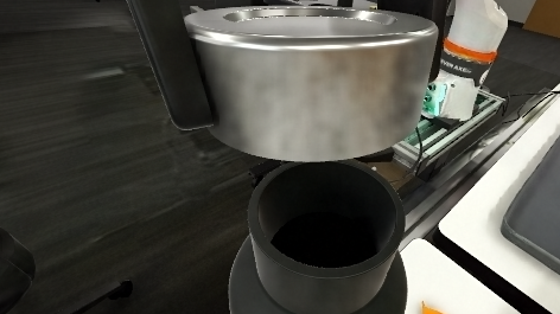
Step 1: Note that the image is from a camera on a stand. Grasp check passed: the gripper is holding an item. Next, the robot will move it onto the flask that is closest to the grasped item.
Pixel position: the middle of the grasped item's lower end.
(315, 106)

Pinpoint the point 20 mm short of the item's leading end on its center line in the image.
(312, 25)

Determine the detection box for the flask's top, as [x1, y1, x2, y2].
[247, 155, 405, 279]

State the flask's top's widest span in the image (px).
159 px

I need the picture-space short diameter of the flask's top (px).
122 px

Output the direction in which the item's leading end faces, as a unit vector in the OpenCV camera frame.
[-0.03, 0.82, 0.58]

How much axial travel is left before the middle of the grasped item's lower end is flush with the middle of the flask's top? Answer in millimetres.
27.2 mm

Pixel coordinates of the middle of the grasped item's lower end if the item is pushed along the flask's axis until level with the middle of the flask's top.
(312, 177)

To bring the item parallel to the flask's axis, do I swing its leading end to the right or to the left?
Left

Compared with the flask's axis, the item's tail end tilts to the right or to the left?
Left

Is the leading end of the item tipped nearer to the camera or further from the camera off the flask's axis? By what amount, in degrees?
Nearer, 5°

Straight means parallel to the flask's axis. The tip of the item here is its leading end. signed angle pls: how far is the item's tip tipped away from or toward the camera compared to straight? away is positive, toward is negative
-5°

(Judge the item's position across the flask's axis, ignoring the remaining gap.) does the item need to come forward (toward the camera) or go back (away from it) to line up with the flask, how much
forward, 11.6 mm

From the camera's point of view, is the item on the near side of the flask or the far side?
The far side.
